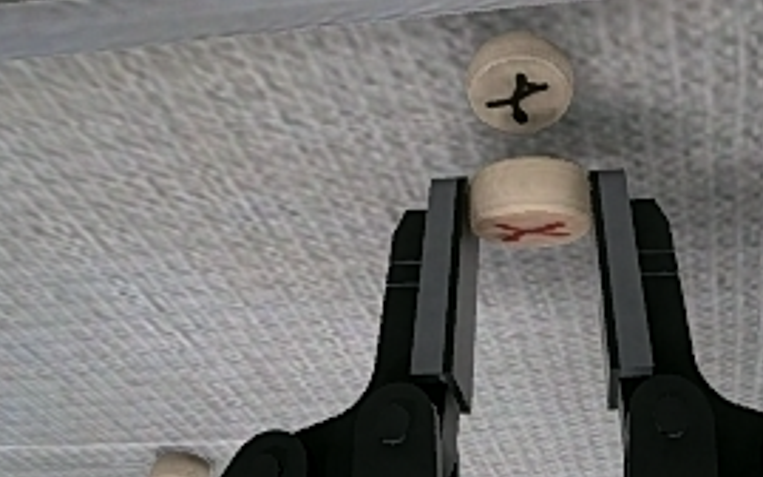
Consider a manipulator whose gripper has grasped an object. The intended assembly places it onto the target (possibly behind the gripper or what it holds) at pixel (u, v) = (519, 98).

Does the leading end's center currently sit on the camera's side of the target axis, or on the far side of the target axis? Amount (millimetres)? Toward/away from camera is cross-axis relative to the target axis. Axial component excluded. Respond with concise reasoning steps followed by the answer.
Leading end at (529, 177), target at (519, 98)
Gap along the axis ≈ 23.9 mm
Pushed straight on, it lands at (528, 99)
Its miss has a component of 0.3 px away from the camera
Scale that way ≈ 3.27 px/mm
Offset = 0.3 / 3.27 = 0.1 mm
Answer: 0.1 mm to the far side
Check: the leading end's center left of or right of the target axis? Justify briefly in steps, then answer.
Leading end at (529, 177), target at (519, 98)
Gap along the axis ≈ 23.9 mm
Pushed straight on, it lands at (528, 99)
Its miss has a component of 9.2 px right
Scale that way ≈ 4.35 px/mm
Offset = 9.2 / 4.35 = 2.1 mm
Answer: right
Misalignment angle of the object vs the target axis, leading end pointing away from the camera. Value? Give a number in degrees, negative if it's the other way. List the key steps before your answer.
If it were straight, the object would be seen about 48° from end-on
It's seen about 68° from end-on
Its tail end leans 68 - 48 = 20° away from the camera, so its leading end points towards the camera
Answer: -20
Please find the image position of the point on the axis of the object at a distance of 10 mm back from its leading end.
(531, 225)
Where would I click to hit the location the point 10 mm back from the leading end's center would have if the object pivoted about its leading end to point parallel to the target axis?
(530, 216)
